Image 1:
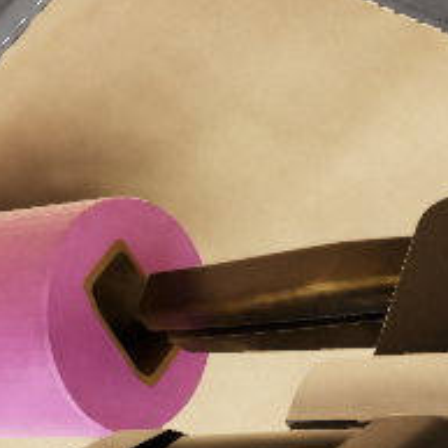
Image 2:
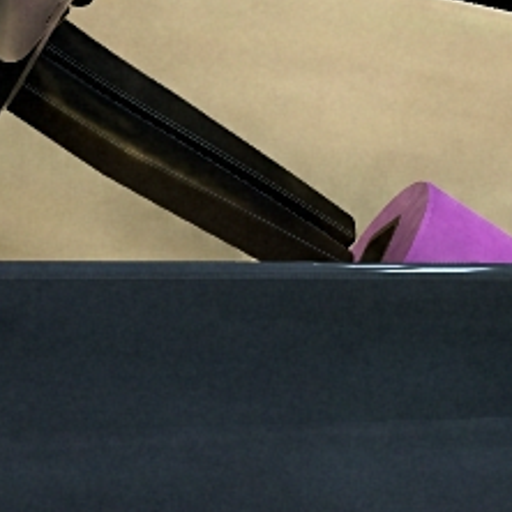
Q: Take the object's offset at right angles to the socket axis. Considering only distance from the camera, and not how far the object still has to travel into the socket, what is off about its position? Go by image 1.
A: It is too far from the camera
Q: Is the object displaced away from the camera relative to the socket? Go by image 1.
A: Yes
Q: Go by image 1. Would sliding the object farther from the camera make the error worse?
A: Yes
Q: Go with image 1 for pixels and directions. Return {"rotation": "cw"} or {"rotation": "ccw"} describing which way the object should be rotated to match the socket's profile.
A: {"rotation": "cw"}
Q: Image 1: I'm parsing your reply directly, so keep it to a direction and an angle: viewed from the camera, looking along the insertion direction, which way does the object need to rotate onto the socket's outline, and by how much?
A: clockwise 19.2°
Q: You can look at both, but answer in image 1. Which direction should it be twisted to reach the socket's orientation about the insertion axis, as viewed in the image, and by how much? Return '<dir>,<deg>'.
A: clockwise,19.2
